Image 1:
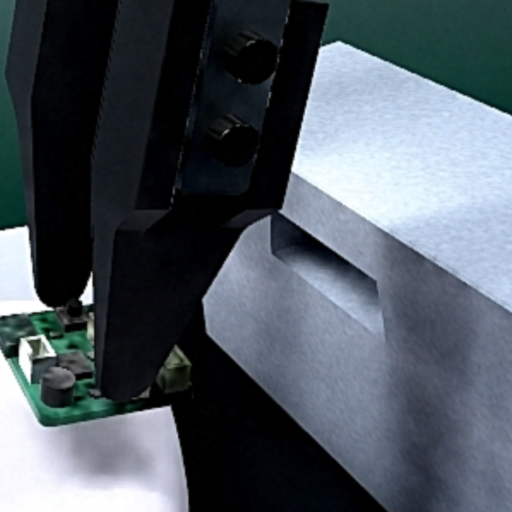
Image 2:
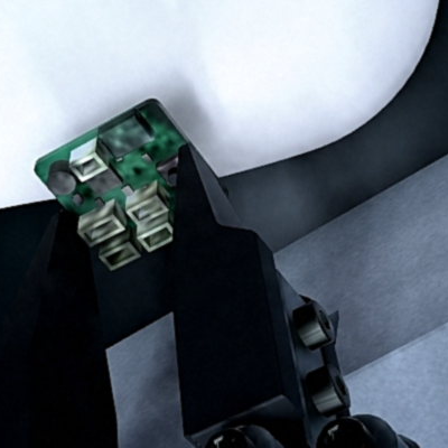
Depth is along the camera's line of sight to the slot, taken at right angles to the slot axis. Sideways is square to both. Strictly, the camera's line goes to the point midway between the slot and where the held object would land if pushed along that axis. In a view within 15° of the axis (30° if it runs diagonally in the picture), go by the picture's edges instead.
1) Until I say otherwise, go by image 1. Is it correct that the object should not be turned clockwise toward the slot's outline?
Yes
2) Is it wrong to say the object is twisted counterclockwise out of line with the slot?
Yes
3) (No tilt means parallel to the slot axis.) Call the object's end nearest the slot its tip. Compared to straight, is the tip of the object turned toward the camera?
No
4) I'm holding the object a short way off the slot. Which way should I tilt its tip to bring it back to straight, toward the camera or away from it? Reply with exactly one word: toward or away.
toward
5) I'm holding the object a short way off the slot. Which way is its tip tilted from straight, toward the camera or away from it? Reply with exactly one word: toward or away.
away
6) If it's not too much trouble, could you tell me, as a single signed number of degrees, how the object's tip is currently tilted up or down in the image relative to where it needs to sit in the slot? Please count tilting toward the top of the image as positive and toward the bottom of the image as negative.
-11°
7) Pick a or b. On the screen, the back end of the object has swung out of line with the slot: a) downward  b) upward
b
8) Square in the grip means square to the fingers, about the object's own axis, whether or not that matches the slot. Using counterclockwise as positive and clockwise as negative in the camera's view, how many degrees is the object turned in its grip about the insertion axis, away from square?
-2°
